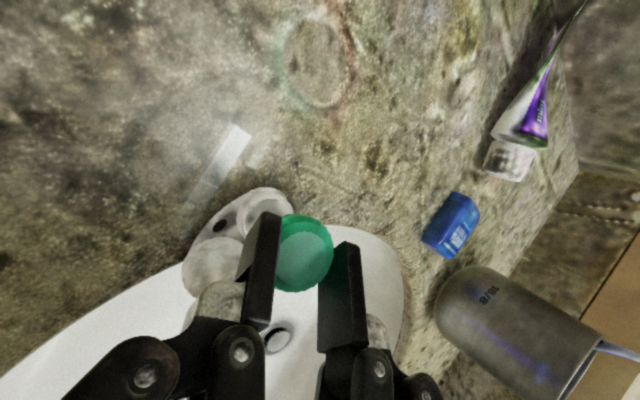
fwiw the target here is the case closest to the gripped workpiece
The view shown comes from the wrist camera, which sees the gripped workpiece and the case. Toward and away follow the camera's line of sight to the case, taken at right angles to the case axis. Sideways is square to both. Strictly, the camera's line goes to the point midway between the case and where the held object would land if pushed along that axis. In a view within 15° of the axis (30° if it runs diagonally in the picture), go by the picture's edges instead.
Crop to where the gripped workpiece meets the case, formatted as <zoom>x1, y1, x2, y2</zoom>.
<zoom>240, 140, 380, 280</zoom>
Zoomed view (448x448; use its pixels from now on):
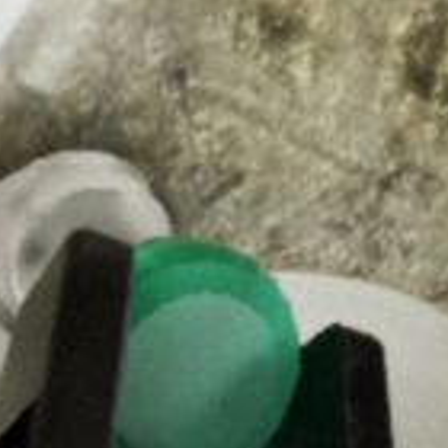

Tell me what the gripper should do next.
Swing the gripped workpiece's back end 14° away from the camera, pivoting on its leading end. Shift the gripped workpiece 3.0 mm towards the camera. Then push it straight on.

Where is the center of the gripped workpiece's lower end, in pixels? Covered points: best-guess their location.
(171, 352)

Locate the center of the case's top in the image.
(92, 262)

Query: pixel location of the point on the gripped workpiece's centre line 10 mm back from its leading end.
(197, 379)

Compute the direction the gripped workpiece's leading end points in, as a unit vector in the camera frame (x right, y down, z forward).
[-0.40, -0.16, 0.90]

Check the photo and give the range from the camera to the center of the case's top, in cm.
13.3 cm

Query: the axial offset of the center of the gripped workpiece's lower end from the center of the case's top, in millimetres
23.8 mm

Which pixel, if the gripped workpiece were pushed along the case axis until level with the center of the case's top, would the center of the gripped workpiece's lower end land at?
(103, 275)
